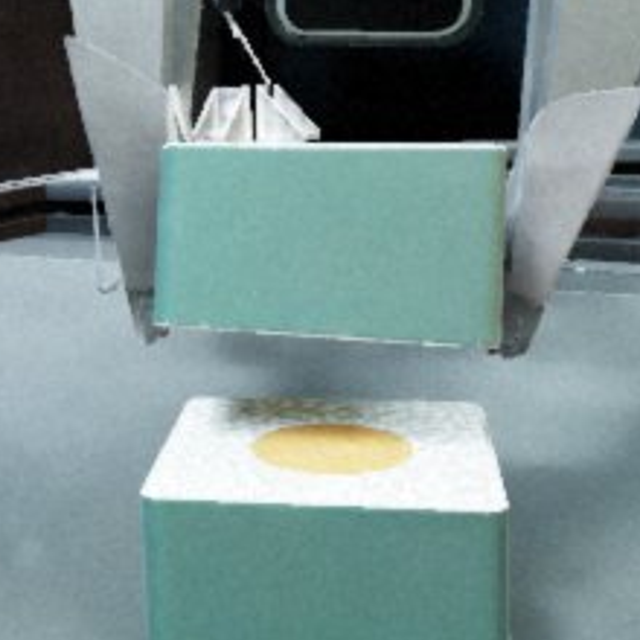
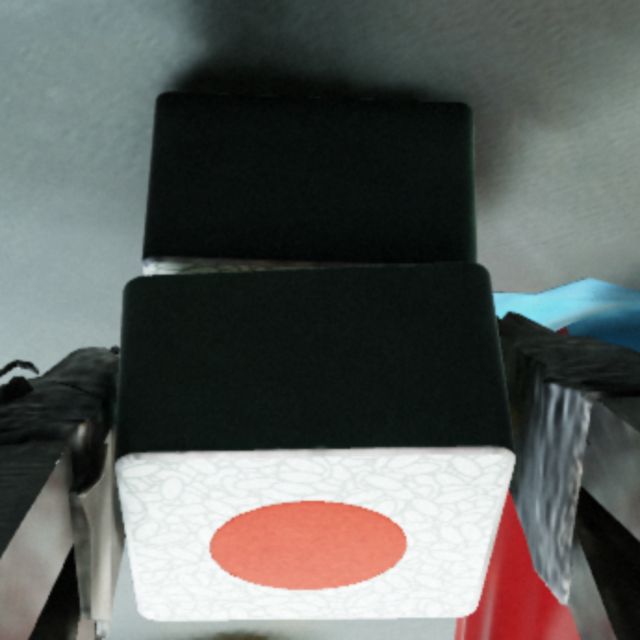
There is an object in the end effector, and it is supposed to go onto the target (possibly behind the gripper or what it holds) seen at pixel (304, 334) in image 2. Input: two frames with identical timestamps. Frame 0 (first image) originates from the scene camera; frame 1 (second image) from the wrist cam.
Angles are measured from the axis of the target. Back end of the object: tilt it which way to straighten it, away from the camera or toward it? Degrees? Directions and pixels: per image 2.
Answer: Away from the camera, 11°
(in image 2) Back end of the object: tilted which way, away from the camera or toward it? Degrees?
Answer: Toward the camera, 11°
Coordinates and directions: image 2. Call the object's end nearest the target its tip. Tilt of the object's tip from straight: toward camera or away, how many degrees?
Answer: Away, 11°
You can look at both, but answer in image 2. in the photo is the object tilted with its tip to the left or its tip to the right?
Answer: left
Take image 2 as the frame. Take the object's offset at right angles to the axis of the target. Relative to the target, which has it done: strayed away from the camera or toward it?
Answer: toward
